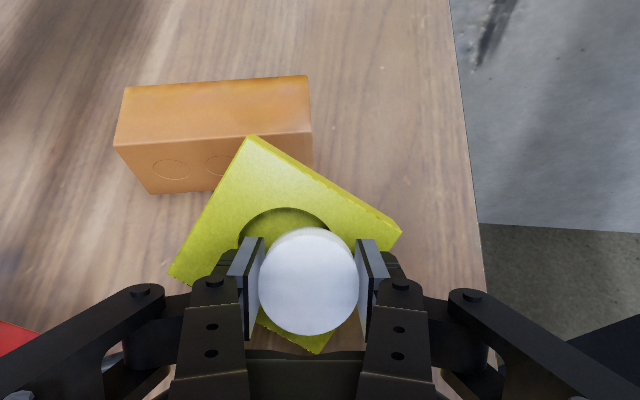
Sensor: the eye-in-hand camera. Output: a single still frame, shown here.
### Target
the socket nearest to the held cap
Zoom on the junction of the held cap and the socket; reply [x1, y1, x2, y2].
[220, 130, 490, 400]
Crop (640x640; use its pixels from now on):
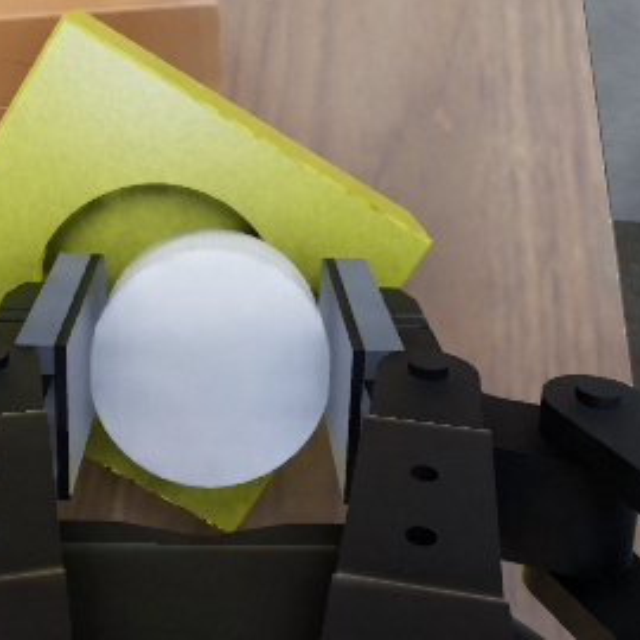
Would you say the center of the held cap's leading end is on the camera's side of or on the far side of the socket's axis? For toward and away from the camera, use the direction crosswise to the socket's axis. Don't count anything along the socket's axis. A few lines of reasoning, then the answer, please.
Leading end at (211, 336), socket at (156, 305)
Gap along the axis ≈ 4.0 mm
Pushed straight in, it lands at (211, 327)
Its miss has a component of 19.1 px away from the camera
Scale that way ≈ 5.55 px/mm
Offset = 19.1 / 5.55 = 3.4 mm
Answer: far side
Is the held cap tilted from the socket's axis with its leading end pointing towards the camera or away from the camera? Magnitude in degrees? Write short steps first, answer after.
If it were straight, the held cap would be seen about 22° from end-on
It's seen about 16° from end-on
Its tail end leans 22 - 16 = 6° towards the camera, so its leading end points away from the camera
Answer: 6 deg away
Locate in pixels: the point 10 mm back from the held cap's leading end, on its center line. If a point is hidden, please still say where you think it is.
(210, 354)
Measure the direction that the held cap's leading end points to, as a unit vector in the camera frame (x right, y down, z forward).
[-0.02, -0.11, 0.99]
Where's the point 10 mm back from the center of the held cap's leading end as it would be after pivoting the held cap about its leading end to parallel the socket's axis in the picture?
(211, 360)
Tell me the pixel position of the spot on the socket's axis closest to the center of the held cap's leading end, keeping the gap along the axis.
(155, 313)
